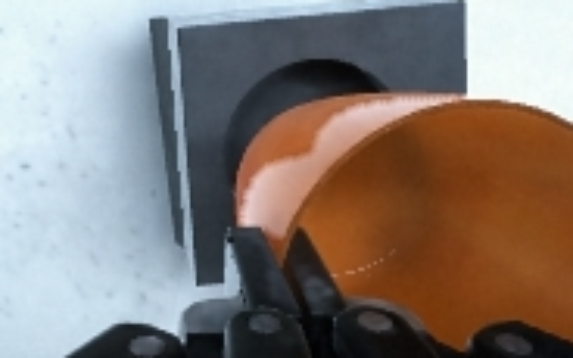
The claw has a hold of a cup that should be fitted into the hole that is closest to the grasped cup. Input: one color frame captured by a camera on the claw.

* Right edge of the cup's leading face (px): x=401, y=182
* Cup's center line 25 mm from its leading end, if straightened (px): x=345, y=215

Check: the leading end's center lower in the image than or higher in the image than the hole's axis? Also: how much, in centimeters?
0.3 cm lower

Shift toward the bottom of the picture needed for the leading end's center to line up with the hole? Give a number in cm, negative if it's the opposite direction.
-0.3
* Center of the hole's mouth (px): x=316, y=151
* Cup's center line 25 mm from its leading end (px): x=353, y=212
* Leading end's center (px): x=318, y=185
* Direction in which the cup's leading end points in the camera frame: [-0.12, -0.16, 0.98]

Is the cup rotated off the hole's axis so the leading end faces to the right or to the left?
Left
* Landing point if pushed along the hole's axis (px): x=295, y=159

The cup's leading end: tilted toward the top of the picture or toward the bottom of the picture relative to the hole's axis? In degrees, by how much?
1 degree down

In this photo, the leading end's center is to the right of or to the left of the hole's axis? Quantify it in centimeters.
0.7 cm left
